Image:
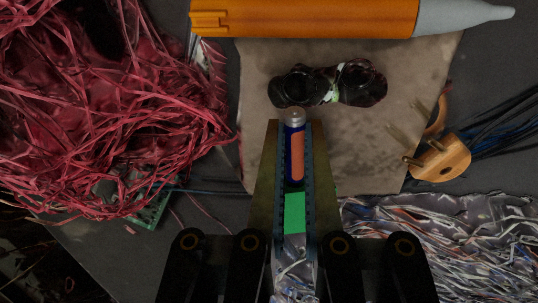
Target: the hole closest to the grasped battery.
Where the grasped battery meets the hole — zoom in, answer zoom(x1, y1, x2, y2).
zoom(220, 90, 330, 200)
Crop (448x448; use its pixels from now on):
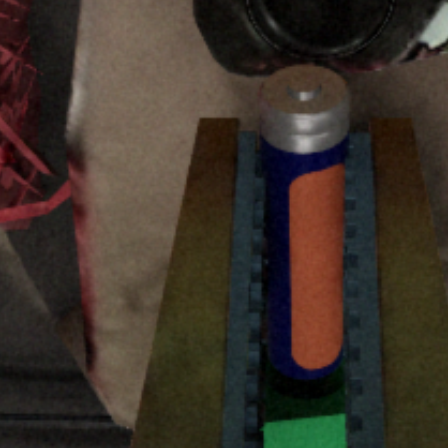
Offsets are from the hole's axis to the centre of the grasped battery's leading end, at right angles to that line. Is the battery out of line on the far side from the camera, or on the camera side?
On the camera side, 2.0 mm.
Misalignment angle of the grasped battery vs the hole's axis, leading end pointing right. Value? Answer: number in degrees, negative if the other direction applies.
1
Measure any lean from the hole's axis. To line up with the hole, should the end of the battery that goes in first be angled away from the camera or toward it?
toward
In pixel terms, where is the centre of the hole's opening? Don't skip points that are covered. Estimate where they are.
[304, 372]
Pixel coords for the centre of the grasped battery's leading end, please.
[306, 353]
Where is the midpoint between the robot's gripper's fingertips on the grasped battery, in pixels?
[305, 209]
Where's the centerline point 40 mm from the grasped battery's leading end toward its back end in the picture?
[304, 114]
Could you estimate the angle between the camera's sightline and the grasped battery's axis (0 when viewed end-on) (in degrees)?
42°
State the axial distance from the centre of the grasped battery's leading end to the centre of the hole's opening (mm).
5.0 mm
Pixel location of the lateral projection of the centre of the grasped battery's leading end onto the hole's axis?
[305, 344]
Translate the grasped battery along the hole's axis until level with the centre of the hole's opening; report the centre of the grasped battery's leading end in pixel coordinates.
[305, 382]
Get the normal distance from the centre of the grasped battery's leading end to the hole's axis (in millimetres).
2.0 mm
